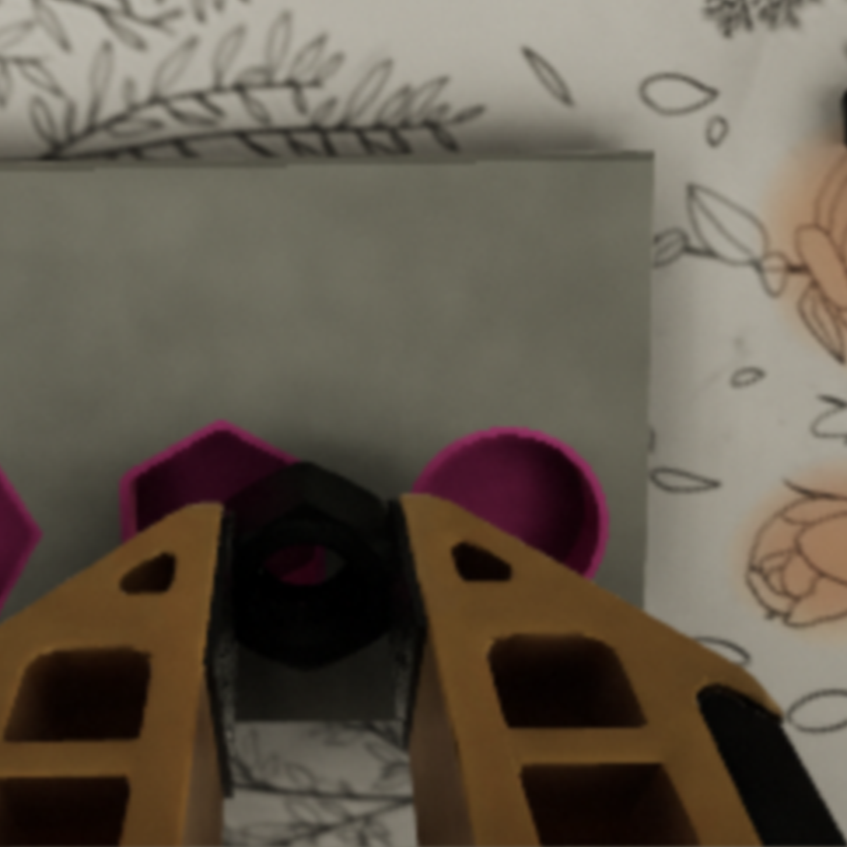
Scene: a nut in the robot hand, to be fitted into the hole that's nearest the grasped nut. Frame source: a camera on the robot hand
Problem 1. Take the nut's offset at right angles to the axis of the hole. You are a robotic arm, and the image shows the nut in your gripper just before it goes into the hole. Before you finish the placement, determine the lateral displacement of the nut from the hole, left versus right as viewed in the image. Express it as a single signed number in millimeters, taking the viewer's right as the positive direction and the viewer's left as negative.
+8.9 mm

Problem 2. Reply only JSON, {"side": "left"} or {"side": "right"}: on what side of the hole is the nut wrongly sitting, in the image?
{"side": "right"}

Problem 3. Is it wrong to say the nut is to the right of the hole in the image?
No

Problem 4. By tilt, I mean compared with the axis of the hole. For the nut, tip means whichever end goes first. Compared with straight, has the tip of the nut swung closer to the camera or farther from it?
closer
